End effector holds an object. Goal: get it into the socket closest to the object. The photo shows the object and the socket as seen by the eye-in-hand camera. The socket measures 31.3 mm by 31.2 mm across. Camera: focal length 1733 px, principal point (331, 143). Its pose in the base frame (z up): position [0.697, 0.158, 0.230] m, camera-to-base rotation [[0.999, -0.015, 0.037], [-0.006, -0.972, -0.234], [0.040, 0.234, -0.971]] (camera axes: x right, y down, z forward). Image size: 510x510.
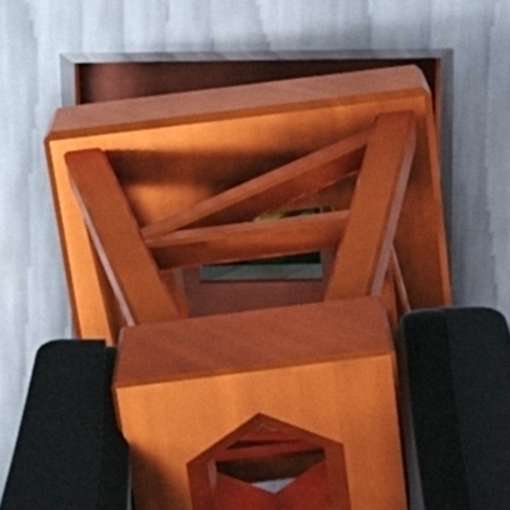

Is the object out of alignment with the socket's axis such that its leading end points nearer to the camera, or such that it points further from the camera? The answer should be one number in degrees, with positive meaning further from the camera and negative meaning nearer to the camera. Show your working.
Leading end at (258, 256)
30 mm back along its center line: (266, 414)
If it were straight, that would be at (258, 389)
The difference has a component of 25.3 px further from the camera
At about 14.05 px/mm, that's 25.3 / 14.05 = 1.8 mm
Its rear end leans asin(1.8 / 30) = 3° that way, so its leading end points nearer to the camera
Answer: -3
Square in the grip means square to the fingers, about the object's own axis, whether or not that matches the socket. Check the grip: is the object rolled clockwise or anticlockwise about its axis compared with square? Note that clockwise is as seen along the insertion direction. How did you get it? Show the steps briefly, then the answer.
Across its leading end, its midline runs from (79, 278) to (436, 234)
Square in the fingers, that would run from (77, 258) to (437, 253)
So it's rolled about 7° anticlockwise
Answer: anticlockwise
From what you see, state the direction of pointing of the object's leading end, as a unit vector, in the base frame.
[-0.02, 0.06, -1.00]
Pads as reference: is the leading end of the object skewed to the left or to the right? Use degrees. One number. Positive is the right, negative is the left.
0
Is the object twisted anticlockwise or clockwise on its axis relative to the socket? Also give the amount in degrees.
6° anticlockwise
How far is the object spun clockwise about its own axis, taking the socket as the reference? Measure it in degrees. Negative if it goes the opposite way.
-6
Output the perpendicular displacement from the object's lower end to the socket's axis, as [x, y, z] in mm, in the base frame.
[0.2, 0.1, 0.0]
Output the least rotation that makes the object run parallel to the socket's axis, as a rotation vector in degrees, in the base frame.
[-3, -1, 0]
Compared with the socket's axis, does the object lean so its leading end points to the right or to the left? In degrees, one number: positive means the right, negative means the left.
-1
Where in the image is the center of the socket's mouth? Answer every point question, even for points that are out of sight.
(260, 239)
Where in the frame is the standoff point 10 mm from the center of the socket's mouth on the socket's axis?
(260, 275)
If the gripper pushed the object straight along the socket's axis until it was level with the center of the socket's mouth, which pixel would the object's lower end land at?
(258, 240)
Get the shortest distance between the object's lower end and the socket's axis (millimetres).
0.2
